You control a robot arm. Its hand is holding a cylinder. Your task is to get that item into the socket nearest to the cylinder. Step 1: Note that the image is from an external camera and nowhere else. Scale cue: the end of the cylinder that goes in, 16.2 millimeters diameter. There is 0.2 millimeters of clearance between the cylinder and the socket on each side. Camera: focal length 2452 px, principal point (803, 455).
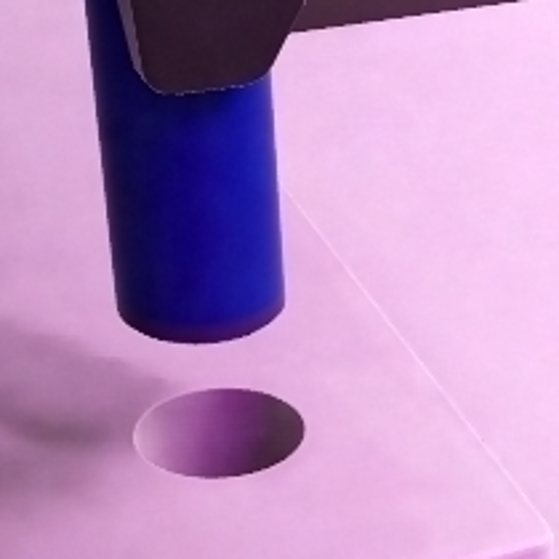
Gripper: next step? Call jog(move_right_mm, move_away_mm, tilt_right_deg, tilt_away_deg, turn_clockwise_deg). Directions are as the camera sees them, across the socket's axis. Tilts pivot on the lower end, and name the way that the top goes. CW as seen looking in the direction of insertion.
jog(0.9, 3.4, 0, 0, 0)
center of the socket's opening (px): (219, 430)
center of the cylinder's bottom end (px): (201, 304)
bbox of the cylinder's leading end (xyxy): [116, 264, 286, 347]
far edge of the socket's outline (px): (216, 387)
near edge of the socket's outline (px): (222, 476)
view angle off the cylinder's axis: 60 degrees
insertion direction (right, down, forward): [-0.08, 0.83, 0.55]
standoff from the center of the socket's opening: 17 mm
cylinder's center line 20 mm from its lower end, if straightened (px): (189, 118)
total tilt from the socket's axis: 0 degrees
